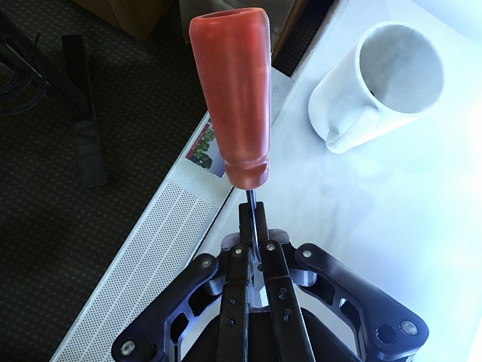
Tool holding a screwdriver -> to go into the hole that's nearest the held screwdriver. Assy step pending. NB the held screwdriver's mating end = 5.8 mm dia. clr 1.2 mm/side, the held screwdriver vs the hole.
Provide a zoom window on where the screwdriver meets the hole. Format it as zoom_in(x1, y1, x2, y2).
zoom_in(190, 210, 290, 310)
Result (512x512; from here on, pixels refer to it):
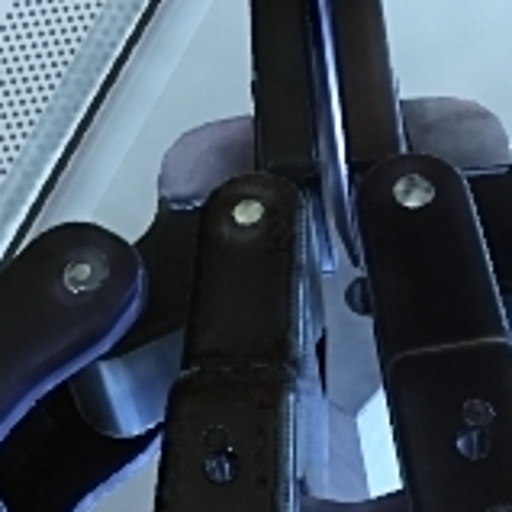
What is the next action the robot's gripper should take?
Swing the screwdriver's tail end 15 degrees away from the camera, pivoting on its leading end. Move the screwdriver 2 mm right and 2 mm towards the camera. Then guide it straight in.
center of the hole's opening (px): (375, 294)
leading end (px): (357, 262)
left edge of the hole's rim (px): (350, 298)
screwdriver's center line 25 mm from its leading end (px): (345, 169)
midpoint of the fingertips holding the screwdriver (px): (324, 10)
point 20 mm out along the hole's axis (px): (359, 197)
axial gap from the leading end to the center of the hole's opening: 5 mm
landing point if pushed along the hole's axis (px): (361, 286)
